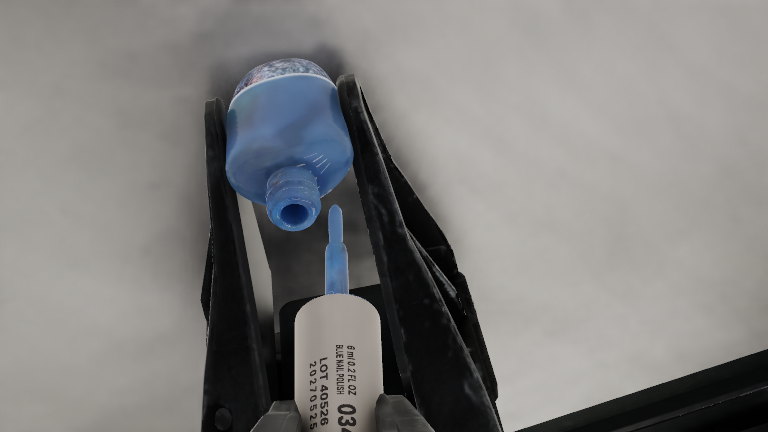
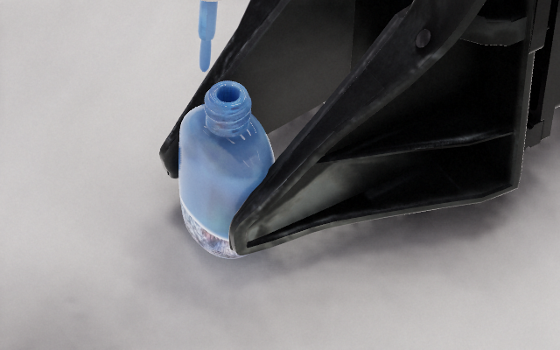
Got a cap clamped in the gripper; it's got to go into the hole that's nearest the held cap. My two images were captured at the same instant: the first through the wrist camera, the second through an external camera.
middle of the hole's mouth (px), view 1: [294, 214]

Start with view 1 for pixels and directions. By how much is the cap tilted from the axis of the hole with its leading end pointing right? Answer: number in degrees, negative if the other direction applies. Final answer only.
5

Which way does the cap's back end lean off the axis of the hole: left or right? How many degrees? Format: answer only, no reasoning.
left, 5°

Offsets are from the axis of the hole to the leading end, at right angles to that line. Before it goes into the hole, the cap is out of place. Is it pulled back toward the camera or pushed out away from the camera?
Pulled back
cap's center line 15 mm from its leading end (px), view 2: [206, 31]
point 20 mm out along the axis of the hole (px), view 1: [300, 276]
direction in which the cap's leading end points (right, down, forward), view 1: [-0.06, -0.67, 0.74]
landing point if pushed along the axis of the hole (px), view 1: [334, 201]
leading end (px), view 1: [335, 206]
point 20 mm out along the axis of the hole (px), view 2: [229, 37]
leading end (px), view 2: [204, 70]
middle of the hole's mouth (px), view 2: [228, 93]
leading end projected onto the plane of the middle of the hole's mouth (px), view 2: [203, 75]
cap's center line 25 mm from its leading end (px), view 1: [336, 287]

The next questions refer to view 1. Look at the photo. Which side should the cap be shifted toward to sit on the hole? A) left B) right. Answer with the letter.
A

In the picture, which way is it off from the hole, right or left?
right
